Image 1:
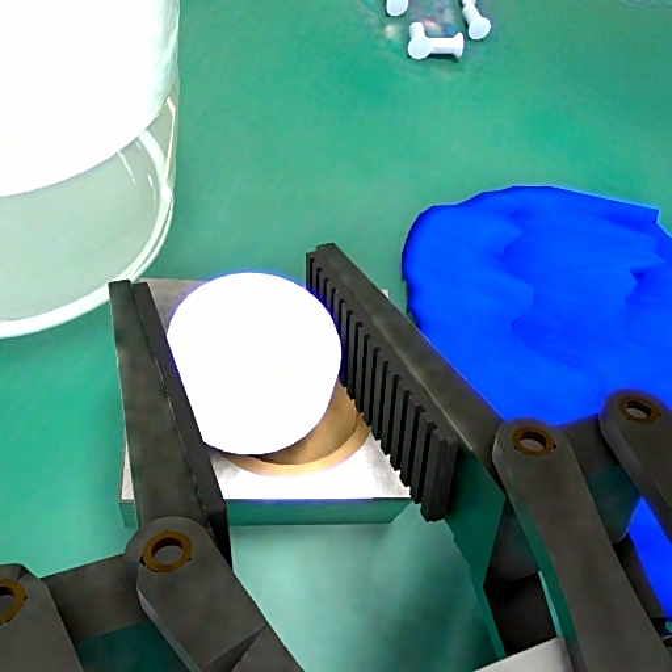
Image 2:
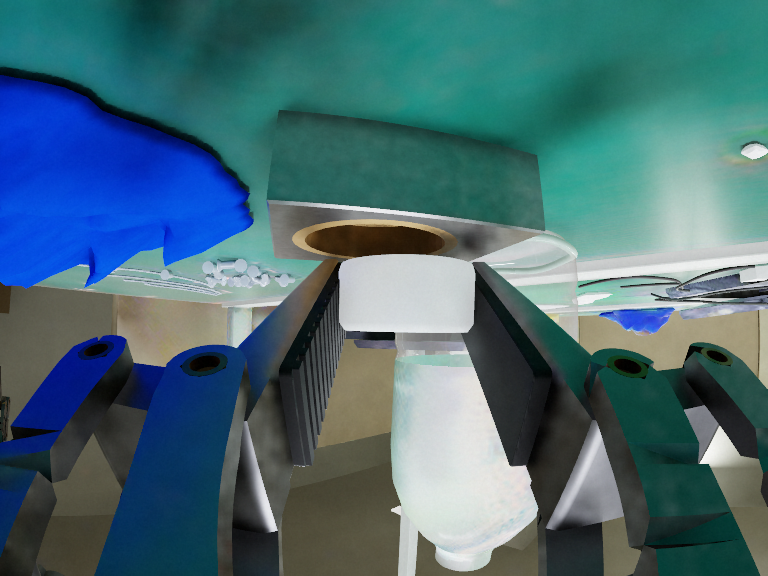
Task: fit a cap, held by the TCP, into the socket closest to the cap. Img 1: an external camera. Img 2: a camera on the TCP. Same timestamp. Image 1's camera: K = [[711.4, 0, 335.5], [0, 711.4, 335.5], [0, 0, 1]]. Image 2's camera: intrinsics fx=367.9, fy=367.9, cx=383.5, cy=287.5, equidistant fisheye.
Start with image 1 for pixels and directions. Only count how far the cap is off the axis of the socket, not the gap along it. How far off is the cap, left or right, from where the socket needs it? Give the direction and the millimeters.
8.4 mm left
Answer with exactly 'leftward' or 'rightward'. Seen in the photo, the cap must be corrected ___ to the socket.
rightward
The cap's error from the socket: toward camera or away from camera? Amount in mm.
Toward camera, 2.6 mm.
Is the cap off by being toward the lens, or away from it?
Toward the lens, 2.6 mm.
